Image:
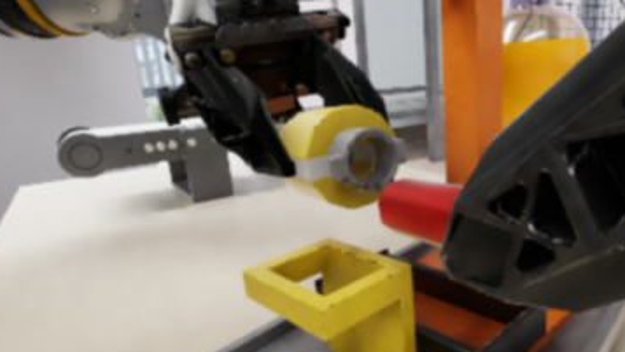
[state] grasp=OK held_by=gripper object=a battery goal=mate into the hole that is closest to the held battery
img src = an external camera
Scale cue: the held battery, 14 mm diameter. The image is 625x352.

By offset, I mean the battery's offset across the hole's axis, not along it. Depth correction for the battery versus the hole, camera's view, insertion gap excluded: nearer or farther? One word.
farther
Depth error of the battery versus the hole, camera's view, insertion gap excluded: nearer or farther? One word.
nearer
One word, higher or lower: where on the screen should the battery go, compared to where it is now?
higher
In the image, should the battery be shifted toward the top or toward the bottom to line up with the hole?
Toward the top
